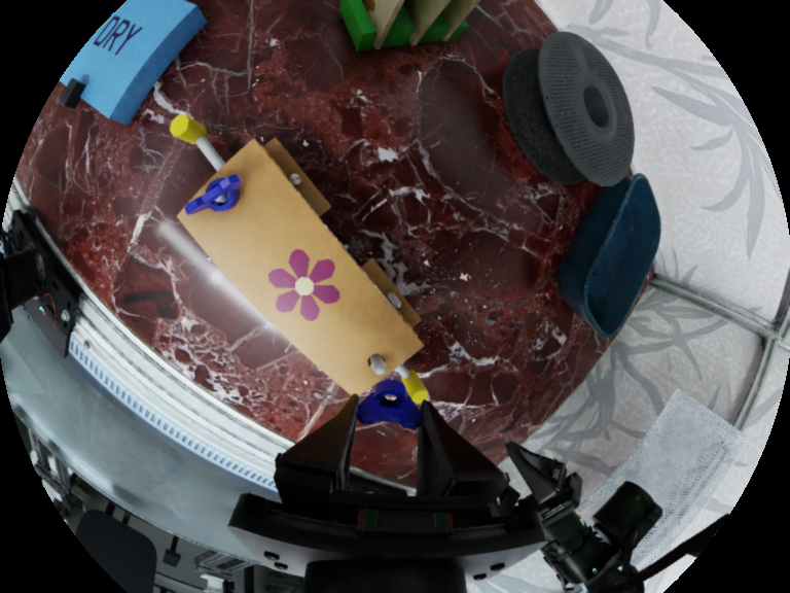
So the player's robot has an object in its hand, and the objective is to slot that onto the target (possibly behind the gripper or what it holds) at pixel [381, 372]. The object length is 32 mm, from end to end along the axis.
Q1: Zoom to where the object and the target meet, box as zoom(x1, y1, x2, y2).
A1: zoom(340, 330, 450, 440)
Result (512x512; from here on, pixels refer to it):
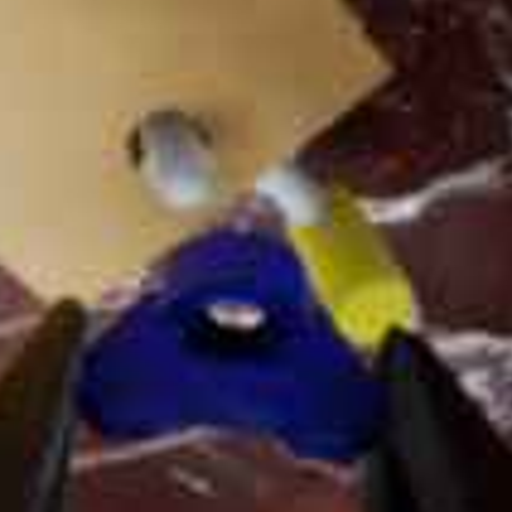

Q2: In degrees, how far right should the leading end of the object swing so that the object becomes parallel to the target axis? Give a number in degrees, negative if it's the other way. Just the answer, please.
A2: -14

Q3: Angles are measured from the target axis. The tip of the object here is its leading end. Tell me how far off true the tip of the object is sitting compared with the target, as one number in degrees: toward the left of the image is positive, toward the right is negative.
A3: -14°

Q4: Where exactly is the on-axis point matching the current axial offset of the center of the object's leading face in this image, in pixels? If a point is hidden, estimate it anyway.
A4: [235, 309]

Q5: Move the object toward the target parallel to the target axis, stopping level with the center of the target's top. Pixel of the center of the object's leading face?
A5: [187, 173]

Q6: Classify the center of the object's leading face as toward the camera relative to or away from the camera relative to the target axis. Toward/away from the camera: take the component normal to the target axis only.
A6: toward

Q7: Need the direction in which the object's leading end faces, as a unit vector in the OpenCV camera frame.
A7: [0.01, -0.30, 0.95]

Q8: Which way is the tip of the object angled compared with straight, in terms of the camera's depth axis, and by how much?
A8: Away from the camera, 6°

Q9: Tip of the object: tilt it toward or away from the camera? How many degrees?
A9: Toward, 6°

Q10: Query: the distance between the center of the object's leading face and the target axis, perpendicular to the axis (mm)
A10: 4.3 mm

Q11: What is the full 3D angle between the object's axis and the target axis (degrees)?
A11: 15°
